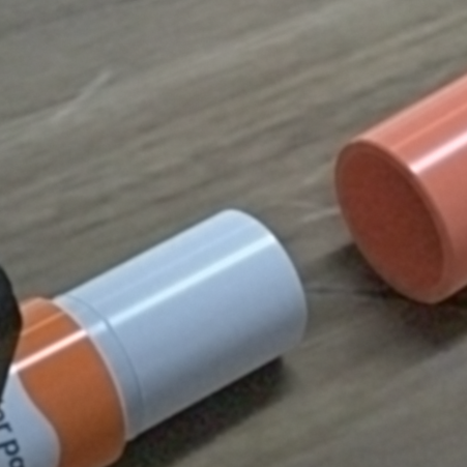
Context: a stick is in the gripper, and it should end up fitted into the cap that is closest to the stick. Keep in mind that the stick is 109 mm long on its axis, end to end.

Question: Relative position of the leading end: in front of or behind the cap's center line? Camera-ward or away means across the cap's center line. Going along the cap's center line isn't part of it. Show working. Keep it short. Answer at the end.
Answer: Leading end at [258, 279], cap at [392, 222]
Gap along the axis ≈ 19.4 mm
Pushed straight in, it lands at [367, 214]
Its miss has a component of 17.4 px away from the viewer
Scale that way ≈ 3.47 px/mm
Offset = 17.4 / 3.47 = 5.0 mm
So: Behind
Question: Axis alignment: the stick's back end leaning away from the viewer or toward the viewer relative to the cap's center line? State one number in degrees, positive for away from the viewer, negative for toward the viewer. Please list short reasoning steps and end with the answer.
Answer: Leading end at [258, 279]
30 mm back along its center line: [80, 374]
If it were straight, that would be at [81, 383]
The difference has a component of 4.0 px toward the viewer
At about 3.05 px/mm, that's 4.0 / 3.05 = 1.3 mm
Its back end leans asin(1.3 / 30) = 2° that way, so its leading end points away from the viewer
So: -2
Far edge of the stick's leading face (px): [227, 297]
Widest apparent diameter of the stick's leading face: 153 px
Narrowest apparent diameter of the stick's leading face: 73 px
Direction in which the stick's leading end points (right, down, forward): [0.75, -0.38, 0.54]
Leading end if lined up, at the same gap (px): [282, 287]
